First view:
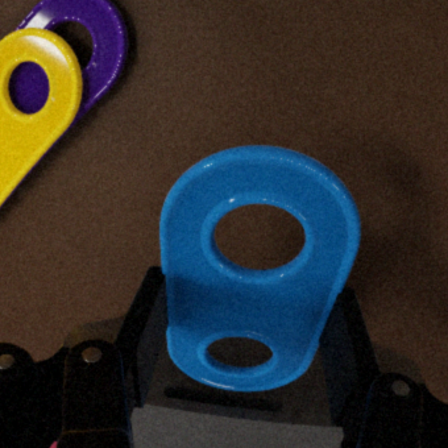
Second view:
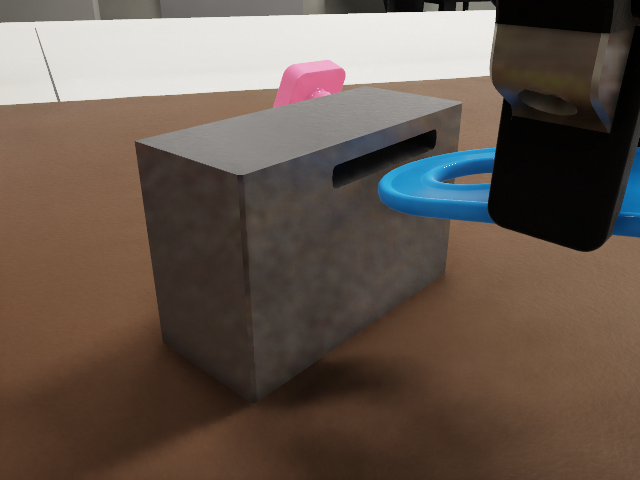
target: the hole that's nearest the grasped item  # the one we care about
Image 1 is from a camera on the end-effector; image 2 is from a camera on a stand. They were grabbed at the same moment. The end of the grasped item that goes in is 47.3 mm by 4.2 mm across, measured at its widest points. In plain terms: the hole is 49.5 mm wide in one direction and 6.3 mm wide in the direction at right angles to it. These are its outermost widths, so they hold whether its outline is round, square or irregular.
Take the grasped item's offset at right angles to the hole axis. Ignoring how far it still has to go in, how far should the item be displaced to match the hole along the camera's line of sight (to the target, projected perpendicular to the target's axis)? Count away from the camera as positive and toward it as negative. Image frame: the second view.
+2.0 mm
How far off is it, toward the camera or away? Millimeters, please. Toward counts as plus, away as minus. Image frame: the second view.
+2.0 mm
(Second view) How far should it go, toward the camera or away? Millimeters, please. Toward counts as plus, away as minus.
-2.0 mm
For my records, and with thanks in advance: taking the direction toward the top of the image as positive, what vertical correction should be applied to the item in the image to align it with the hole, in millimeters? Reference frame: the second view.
+4.4 mm
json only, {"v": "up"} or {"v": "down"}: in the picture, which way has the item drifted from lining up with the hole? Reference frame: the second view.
{"v": "down"}
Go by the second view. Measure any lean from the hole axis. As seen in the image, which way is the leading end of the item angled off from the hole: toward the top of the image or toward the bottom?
bottom
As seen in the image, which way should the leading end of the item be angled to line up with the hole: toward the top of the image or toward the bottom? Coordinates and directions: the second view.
top
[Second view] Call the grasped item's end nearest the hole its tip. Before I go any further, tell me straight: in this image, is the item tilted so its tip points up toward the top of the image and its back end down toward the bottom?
No
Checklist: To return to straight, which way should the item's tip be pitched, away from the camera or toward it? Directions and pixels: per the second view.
The tip should be pitched 3° toward the camera.
